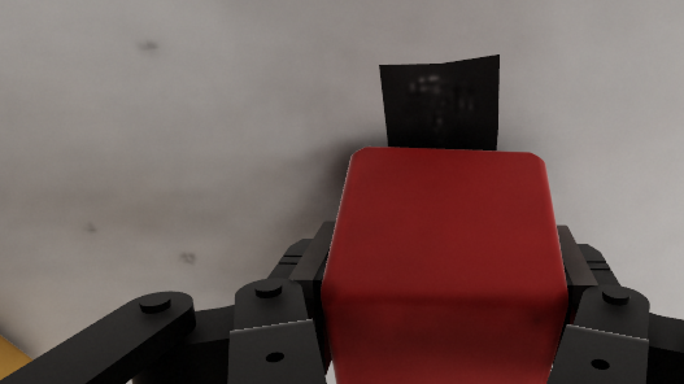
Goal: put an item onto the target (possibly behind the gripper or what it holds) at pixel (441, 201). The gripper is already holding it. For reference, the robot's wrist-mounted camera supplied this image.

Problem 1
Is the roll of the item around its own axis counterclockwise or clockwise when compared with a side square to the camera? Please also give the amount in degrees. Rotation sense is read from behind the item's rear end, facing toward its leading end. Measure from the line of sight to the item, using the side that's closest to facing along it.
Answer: clockwise, 1 degree
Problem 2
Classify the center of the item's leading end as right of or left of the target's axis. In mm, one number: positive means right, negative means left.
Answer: +0.4
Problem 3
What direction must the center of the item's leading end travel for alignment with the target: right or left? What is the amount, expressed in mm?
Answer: left, 0.4 mm
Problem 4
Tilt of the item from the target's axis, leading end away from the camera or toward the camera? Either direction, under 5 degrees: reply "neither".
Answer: neither
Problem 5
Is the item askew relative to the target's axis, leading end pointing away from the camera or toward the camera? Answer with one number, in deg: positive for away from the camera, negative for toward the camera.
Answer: -3
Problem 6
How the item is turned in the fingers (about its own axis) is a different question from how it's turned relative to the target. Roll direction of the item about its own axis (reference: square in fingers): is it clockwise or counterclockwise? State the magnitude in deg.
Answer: clockwise, 1 degree
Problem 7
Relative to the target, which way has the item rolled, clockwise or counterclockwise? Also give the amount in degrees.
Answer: 0 degrees
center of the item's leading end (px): (446, 214)
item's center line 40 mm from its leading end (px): (442, 337)
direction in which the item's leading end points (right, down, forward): [0.02, -0.66, 0.75]
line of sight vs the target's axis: 38 degrees
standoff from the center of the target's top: 6.7 mm
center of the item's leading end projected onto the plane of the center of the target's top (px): (442, 199)
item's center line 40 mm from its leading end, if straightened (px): (476, 325)
